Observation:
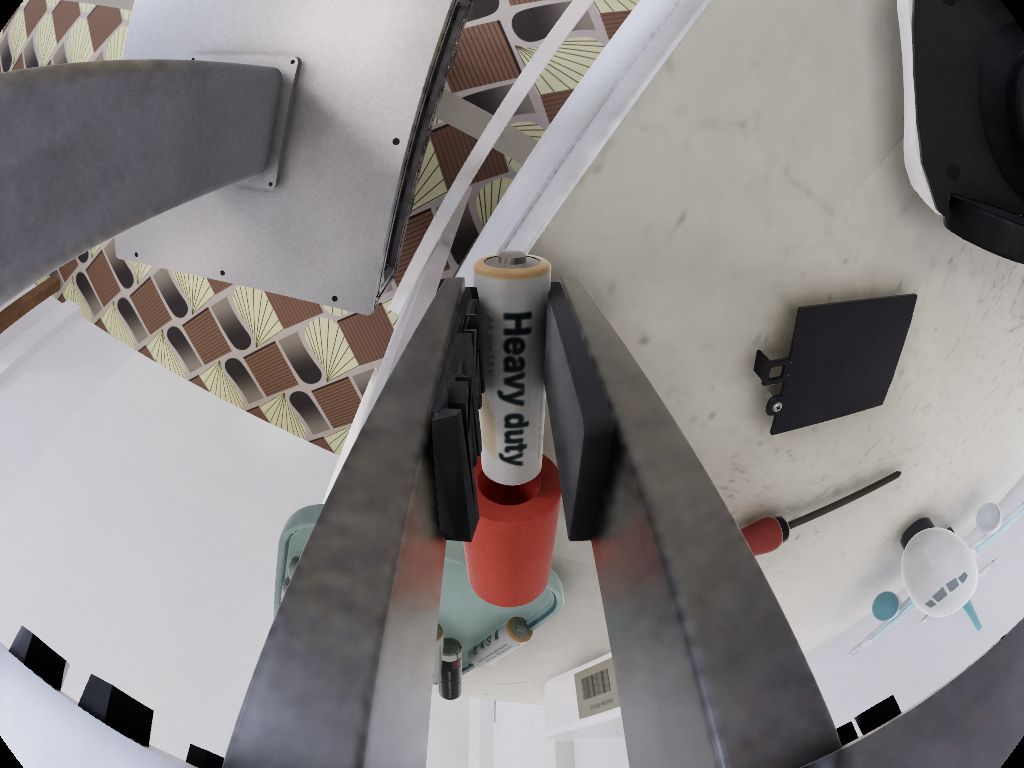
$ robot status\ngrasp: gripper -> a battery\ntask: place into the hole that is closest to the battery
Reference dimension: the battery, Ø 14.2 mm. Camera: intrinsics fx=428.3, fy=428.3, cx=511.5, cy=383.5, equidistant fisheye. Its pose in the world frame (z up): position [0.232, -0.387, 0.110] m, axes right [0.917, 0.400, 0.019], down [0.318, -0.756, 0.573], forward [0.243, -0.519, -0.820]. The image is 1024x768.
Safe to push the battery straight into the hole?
Not yet. Swing the battery's rear end 4° toward the camera, pivoting on its leading end. Move the battery 0.5 mm left. Then guide it straight in.
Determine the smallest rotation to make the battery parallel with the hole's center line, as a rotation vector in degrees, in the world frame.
[4, 2, 0]
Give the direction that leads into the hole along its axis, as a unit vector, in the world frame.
[0.39, -0.92, 0.00]
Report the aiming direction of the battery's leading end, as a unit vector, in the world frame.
[0.40, -0.92, 0.07]
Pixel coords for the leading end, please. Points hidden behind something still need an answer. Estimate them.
(511, 466)
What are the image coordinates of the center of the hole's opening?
(509, 480)
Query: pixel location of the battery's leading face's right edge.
(541, 466)
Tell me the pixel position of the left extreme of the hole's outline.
(477, 480)
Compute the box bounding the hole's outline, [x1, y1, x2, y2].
[477, 458, 541, 505]
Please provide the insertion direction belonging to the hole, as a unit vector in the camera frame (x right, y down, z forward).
[-0.01, 0.82, 0.57]
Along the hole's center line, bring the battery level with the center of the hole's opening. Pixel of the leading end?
(511, 481)
